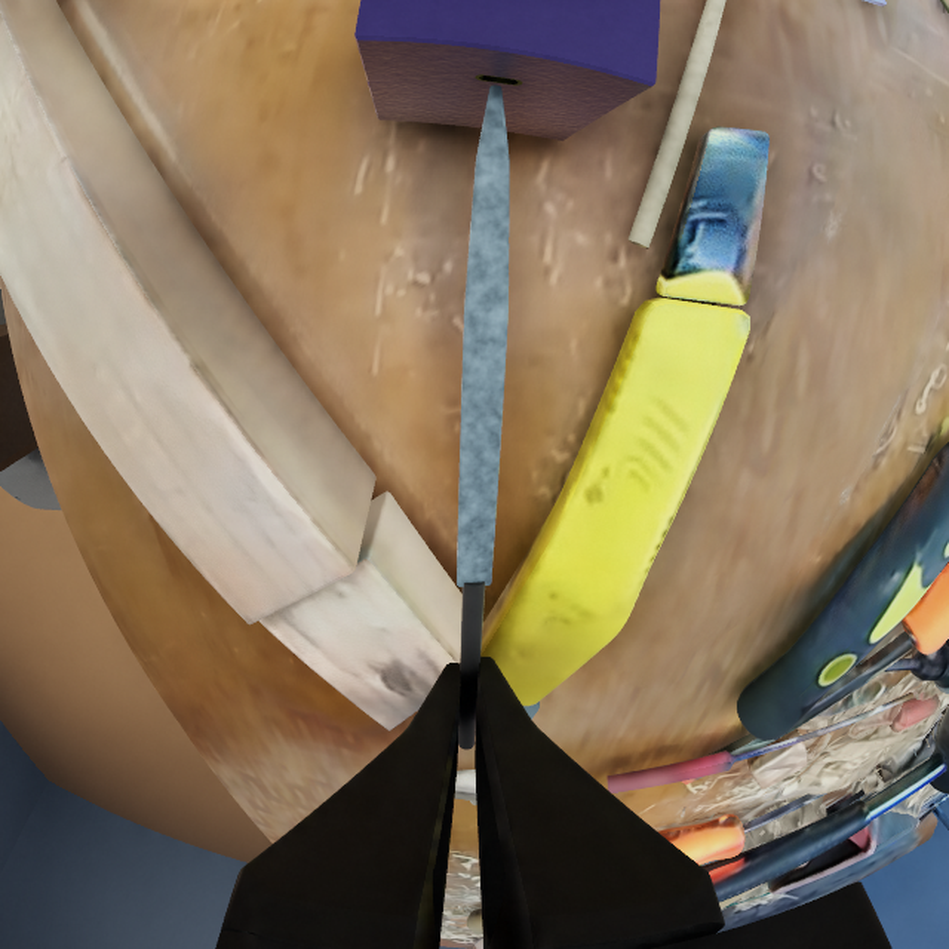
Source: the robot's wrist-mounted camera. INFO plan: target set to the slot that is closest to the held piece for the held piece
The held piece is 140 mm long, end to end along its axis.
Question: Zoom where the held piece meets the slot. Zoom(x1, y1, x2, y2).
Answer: zoom(370, 60, 580, 270)
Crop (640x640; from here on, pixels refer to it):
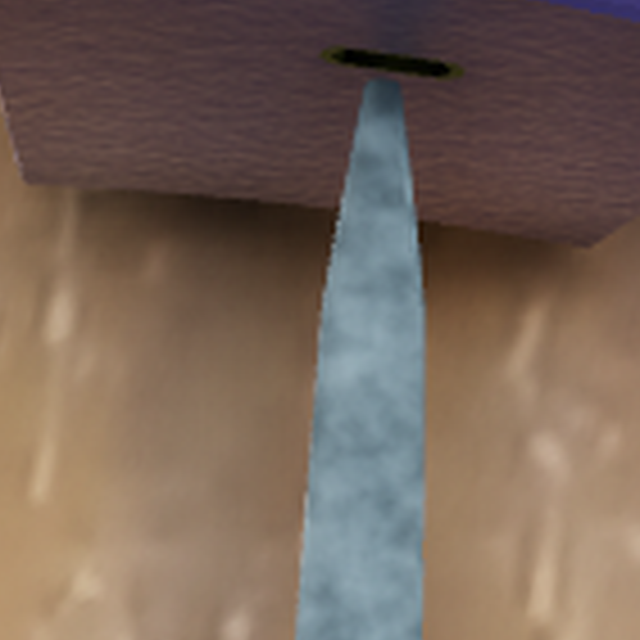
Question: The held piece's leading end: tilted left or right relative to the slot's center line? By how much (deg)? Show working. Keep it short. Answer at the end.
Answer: Leading end at (382,83)
20 mm back along its center line: (367,462)
If it were straight, that would be at (341,461)
The difference has a component of 26.4 px right
At about 21.14 px/mm, that's 26.4 / 21.14 = 1.2 mm
Its rear end leans asin(1.2 / 20) = 3° that way, so its leading end points left
Answer: left, 3°
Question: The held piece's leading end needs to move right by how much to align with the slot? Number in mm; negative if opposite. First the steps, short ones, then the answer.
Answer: Leading end at (382,83), slot at (392,63)
Gap along the axis ≈ 1.1 mm
Pushed straight in, it lands at (384,65)
Its miss has a component of 7.2 px left
Scale that way ≈ 21.18 px/mm
Offset = 7.2 / 21.18 = 0.3 mm
Answer: 0.3
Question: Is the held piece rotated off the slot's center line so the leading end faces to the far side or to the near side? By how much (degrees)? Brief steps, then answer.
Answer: If it were straight, the held piece would be seen about 70° from end-on
It's seen about 70° from end-on
Its rear end leans 70 - 70 = 0°
Answer: 0°
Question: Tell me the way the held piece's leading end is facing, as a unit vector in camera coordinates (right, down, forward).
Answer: [0.04, -0.90, -0.43]
